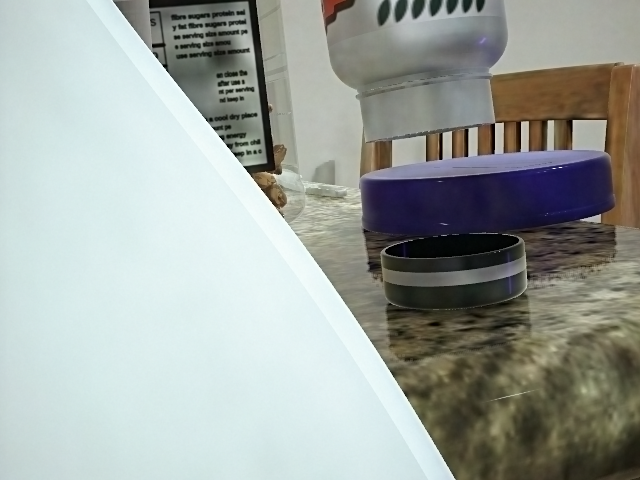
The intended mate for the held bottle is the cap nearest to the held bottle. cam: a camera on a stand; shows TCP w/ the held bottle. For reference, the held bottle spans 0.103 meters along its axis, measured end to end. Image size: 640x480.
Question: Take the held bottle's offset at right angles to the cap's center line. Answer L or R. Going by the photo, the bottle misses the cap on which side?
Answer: L
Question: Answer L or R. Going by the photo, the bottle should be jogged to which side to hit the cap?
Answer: R
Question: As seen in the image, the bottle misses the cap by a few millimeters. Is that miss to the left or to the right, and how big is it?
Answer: To the left, 3.2 mm
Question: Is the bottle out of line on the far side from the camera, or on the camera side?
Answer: On the far side from the camera, 7.8 mm.
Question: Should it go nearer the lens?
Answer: Yes
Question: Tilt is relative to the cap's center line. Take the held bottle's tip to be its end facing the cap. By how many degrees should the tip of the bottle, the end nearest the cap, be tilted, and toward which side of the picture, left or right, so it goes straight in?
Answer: 2.7° to the left
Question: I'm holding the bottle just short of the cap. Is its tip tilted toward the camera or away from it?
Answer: Toward the camera.
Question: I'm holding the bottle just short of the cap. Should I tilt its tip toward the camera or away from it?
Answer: Away from the camera.
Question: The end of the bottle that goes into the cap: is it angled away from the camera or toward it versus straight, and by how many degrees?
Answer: Toward the camera, 4.0°
